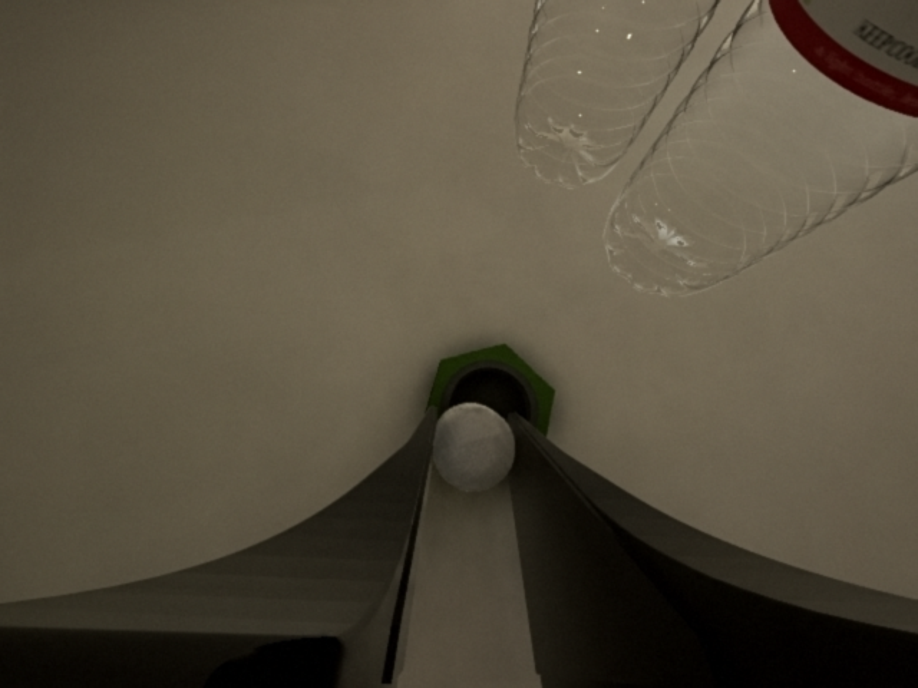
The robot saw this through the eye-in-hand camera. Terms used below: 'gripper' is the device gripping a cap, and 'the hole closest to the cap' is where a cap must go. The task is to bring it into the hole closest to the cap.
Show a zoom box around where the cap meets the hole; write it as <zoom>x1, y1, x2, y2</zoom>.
<zoom>340, 320, 610, 590</zoom>
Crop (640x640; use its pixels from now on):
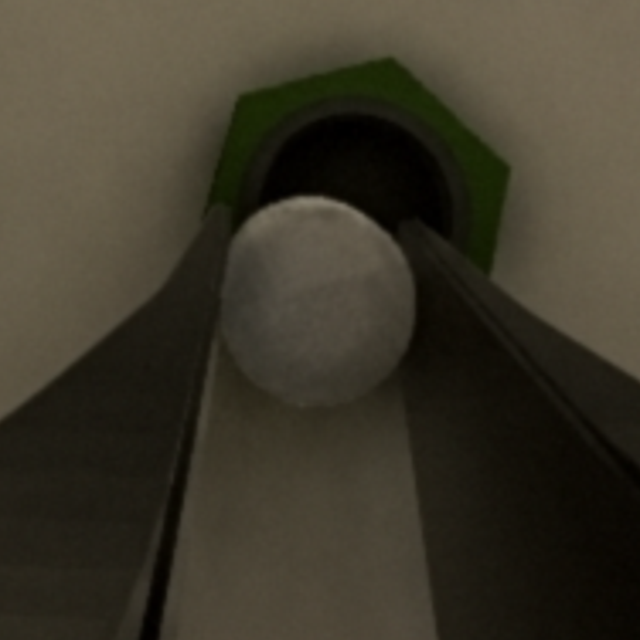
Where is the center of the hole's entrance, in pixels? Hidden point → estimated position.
(355, 209)
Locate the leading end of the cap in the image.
(309, 287)
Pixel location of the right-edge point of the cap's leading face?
(398, 286)
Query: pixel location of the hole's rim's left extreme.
(256, 208)
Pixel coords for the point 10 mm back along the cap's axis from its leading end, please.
(316, 300)
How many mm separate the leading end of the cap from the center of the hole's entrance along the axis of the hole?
Hard to tell from nearly end-on: roughly 6 to 21 mm. A look from the side would settle it.
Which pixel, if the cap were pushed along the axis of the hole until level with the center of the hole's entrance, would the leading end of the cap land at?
(306, 286)
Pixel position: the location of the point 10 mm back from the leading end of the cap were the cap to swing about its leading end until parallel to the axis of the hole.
(312, 287)
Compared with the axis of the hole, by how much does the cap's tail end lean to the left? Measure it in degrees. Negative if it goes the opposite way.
-3
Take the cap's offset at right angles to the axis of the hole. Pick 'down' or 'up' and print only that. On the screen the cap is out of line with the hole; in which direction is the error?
down
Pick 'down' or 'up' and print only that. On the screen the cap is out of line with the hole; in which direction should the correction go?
up
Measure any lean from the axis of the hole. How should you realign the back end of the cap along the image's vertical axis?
Tilt it up
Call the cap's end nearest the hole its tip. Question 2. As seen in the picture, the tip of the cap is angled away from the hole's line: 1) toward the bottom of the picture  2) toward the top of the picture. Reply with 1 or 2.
2
